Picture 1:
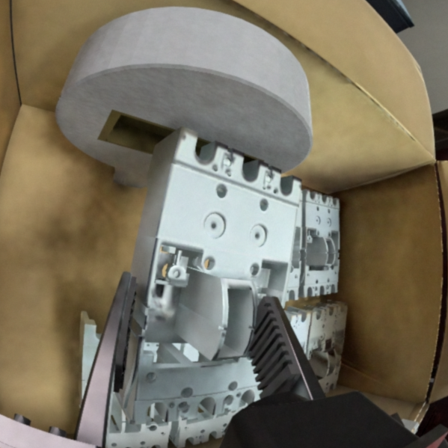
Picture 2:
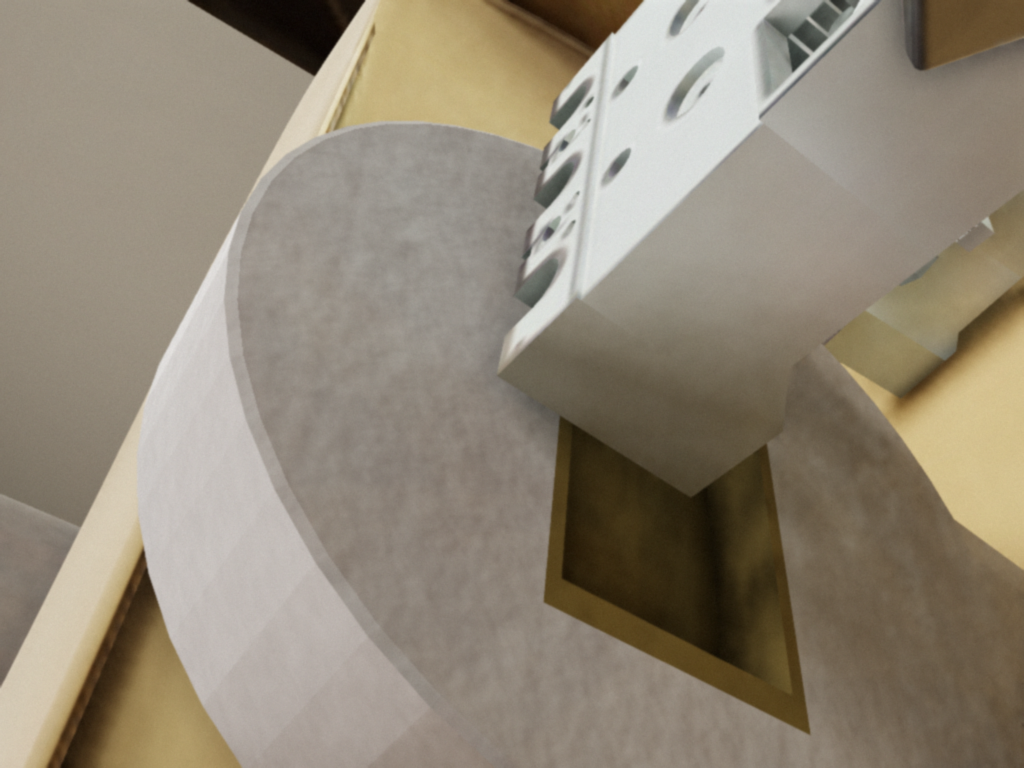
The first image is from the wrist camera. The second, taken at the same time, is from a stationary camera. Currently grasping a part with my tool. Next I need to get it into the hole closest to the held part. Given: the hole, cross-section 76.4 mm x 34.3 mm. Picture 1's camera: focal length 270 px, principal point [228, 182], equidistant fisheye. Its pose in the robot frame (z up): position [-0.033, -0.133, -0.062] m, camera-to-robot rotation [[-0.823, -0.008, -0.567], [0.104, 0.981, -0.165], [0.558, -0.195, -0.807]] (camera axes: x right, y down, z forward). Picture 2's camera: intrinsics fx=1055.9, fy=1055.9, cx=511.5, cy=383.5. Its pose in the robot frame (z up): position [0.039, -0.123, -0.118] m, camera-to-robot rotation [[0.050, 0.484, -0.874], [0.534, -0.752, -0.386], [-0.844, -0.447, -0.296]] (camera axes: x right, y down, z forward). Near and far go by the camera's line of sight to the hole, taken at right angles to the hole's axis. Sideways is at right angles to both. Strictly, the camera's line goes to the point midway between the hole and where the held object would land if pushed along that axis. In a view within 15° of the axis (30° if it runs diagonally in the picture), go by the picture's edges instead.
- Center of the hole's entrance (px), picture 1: [180, 149]
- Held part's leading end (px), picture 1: [231, 162]
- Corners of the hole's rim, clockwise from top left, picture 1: [121, 114], [256, 159], [221, 172], [105, 140]
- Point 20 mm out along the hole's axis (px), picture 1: [176, 185]
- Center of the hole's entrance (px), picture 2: [672, 431]
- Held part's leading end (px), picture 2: [612, 272]
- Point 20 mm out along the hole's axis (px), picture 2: [762, 341]
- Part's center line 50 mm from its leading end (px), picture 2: [859, 34]
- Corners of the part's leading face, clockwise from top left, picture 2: [553, 101], [690, 203], [690, 497], [496, 375]
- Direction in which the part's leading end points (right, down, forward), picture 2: [-0.58, 0.55, 0.59]
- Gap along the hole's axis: 5.3 mm
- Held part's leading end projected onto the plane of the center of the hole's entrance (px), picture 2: [593, 295]
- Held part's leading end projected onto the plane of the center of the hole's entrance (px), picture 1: [232, 153]
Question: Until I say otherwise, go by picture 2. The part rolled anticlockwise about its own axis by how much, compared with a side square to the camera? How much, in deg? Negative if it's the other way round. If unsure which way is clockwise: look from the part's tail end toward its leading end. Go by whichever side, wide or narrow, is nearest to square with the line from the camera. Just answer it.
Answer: 22
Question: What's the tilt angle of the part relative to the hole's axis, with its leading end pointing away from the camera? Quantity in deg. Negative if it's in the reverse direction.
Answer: 2
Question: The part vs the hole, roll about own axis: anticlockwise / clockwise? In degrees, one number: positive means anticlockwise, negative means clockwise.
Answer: 1
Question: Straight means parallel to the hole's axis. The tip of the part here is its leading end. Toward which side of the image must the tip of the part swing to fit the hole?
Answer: Right
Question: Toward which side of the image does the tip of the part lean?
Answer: Left
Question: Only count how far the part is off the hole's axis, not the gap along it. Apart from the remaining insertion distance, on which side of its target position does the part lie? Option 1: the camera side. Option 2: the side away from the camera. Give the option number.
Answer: 2
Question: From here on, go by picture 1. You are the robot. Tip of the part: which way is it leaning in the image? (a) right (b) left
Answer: a
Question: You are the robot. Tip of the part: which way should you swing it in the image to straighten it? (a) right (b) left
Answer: b
